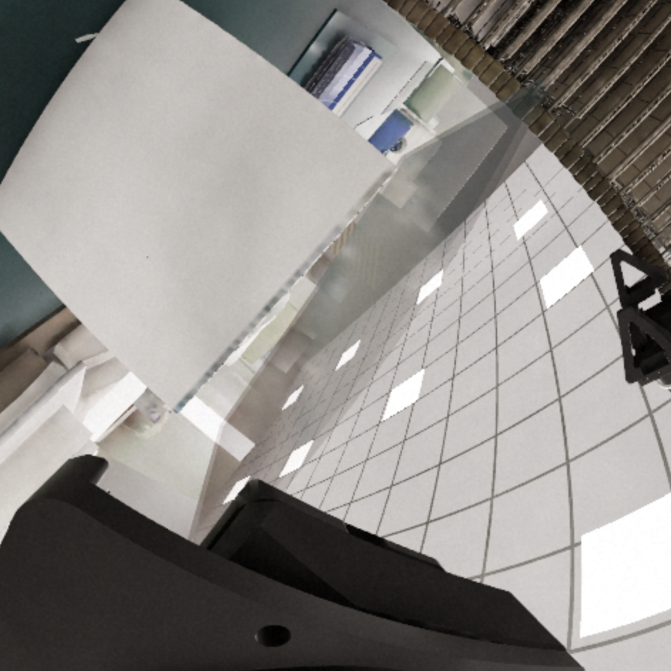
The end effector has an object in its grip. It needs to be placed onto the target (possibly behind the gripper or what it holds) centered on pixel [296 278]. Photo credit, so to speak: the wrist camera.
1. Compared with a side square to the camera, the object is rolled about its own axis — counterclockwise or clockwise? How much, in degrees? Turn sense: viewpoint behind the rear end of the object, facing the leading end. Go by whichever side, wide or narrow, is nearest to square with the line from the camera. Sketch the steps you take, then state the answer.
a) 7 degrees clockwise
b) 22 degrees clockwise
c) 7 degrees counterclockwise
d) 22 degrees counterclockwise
Across its leading end, its midline runs from (201, 490) to (449, 128)
Square to the camera, that would run from (197, 504) to (438, 136)
So it's rolled about 7° counterclockwise
Answer: c
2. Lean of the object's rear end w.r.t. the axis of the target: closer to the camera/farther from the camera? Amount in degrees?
Farther, 5 degrees
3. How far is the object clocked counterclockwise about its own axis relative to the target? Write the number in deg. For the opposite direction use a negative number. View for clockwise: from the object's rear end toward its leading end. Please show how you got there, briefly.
Across its leading end, its midline runs from (201, 490) to (449, 128)
Matched to the target, that would run from (205, 477) to (459, 124)
So it's rolled about 7° clockwise
Answer: -7
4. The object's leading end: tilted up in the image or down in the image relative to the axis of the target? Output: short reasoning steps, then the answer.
Leading end at (322, 323)
10 mm back along its center line: (339, 334)
If it were straight, that would be at (337, 336)
The difference has a component of 2.9 px up in the image
At about 2.05 px/mm, that's 2.9 / 2.05 = 1.4 mm
Its rear end leans asin(1.4 / 10) = 8° that way, so its leading end points down in the image
Answer: Down
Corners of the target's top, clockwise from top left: (371, 190), (399, 166), (174, 418), (244, 333)
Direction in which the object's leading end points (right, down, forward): [-0.83, -0.55, -0.07]
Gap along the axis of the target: 23.7 mm
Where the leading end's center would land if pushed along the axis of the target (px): (285, 290)
